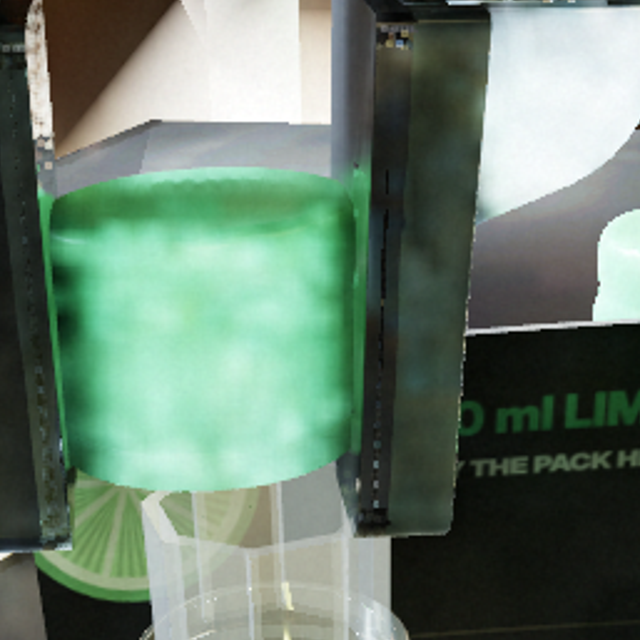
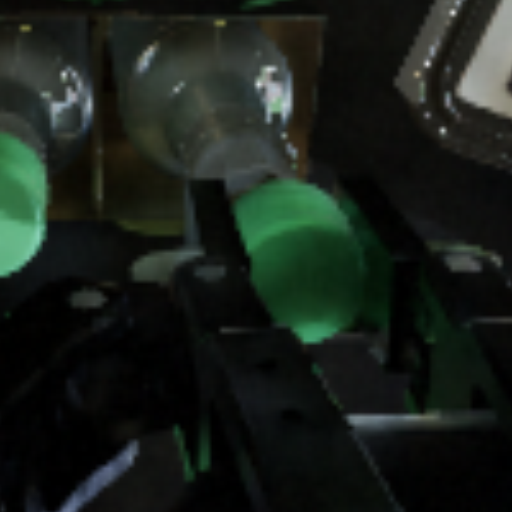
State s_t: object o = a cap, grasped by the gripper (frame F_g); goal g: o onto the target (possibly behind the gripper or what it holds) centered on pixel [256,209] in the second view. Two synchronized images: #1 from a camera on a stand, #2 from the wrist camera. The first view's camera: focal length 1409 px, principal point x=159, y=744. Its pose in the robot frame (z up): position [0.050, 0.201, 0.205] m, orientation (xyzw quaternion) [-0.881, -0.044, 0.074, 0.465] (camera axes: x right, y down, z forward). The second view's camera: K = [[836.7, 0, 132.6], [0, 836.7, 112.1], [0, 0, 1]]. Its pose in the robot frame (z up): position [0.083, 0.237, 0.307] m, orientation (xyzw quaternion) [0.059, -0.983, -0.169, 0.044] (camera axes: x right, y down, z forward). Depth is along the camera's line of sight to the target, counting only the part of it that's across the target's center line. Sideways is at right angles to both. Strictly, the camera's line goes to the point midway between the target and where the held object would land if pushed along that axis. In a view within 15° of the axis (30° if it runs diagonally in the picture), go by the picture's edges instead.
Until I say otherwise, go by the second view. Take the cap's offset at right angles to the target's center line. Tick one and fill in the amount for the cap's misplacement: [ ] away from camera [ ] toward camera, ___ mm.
Away from camera, 5.4 mm
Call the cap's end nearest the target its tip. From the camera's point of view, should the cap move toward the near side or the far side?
Toward the near side.
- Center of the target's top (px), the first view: x=263, y=500
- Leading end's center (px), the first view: x=208, y=433
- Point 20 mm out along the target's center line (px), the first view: x=250, y=251
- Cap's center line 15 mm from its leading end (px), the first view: x=199, y=247
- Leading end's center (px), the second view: x=280, y=236
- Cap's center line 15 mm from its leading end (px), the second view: x=297, y=278
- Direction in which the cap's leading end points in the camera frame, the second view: [-0.04, -0.36, 0.93]
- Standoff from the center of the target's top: 4.5 mm
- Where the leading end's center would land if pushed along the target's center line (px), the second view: x=275, y=226
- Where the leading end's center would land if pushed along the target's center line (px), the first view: x=211, y=484
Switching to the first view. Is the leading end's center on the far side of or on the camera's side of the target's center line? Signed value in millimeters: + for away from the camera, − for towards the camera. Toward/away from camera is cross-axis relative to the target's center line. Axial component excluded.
+4.0
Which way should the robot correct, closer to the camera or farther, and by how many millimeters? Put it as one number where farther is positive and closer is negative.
-4.0 mm
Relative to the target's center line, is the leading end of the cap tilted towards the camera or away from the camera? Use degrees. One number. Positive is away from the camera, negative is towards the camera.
-1.3
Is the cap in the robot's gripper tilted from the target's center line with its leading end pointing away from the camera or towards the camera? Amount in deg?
Towards, 1.3°
